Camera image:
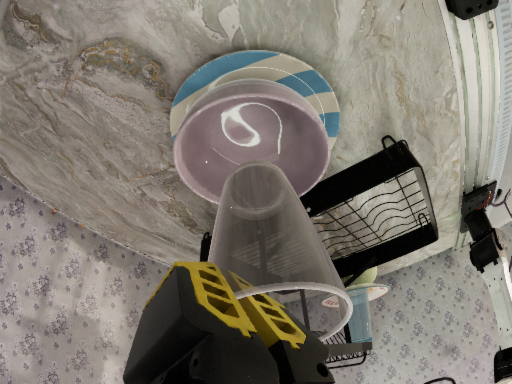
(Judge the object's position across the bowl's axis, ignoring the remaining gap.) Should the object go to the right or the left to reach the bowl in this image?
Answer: The left

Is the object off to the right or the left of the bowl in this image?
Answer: The right

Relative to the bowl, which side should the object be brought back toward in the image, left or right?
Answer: Left

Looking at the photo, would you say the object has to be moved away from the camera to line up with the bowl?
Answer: No

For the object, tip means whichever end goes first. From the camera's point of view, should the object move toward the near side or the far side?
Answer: Toward the near side.

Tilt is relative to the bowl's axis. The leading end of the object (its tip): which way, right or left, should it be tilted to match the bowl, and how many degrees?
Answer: Right, 3°

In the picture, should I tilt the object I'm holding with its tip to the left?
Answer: No

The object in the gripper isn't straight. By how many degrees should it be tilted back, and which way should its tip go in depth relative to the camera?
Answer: 17°, tip toward the camera
